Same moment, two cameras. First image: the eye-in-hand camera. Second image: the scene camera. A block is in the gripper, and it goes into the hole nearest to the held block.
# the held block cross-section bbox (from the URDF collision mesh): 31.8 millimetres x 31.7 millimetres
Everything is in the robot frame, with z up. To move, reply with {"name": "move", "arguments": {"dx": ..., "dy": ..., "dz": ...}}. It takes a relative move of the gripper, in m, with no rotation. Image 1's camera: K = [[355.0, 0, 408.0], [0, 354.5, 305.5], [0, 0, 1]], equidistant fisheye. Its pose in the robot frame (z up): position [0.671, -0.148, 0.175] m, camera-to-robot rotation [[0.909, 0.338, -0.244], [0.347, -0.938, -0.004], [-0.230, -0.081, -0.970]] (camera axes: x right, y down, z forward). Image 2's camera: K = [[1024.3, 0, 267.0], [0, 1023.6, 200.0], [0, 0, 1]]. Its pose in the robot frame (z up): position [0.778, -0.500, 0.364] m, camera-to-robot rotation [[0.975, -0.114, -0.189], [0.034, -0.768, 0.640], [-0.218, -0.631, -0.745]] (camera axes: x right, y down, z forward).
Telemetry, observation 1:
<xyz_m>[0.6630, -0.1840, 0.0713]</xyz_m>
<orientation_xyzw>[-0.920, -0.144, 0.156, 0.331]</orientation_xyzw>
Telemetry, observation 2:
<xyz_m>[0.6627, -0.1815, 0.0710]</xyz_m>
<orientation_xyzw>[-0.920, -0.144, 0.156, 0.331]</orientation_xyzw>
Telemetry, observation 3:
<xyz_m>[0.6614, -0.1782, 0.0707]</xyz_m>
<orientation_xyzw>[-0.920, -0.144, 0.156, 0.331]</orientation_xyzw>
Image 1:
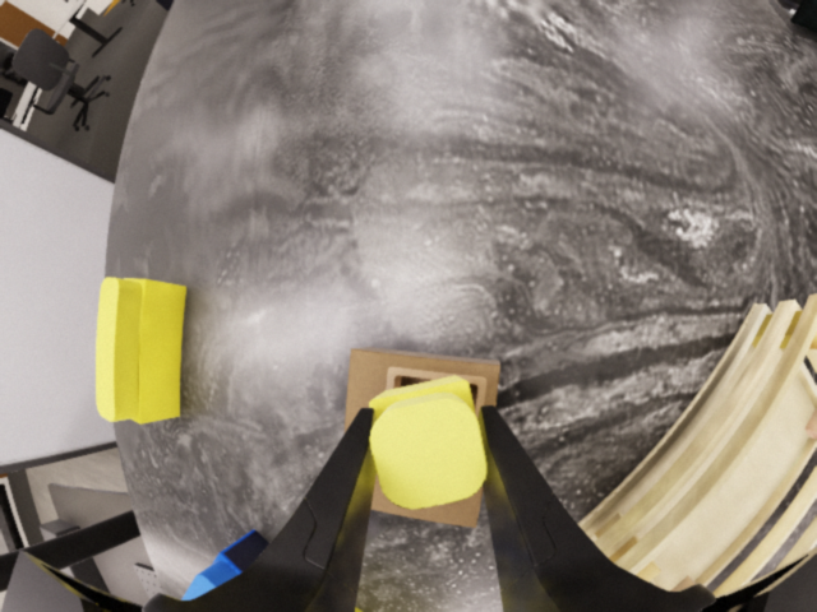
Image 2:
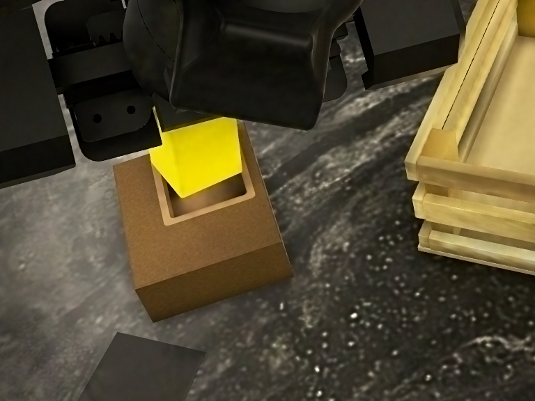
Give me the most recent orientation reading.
[-0.920, -0.144, 0.156, 0.331]
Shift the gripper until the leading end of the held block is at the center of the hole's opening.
{"name": "move", "arguments": {"dx": 0.0008, "dy": -0.0017, "dz": -0.0064}}
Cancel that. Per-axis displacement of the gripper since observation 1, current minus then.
[-0.0016, 0.0058, -0.0006]
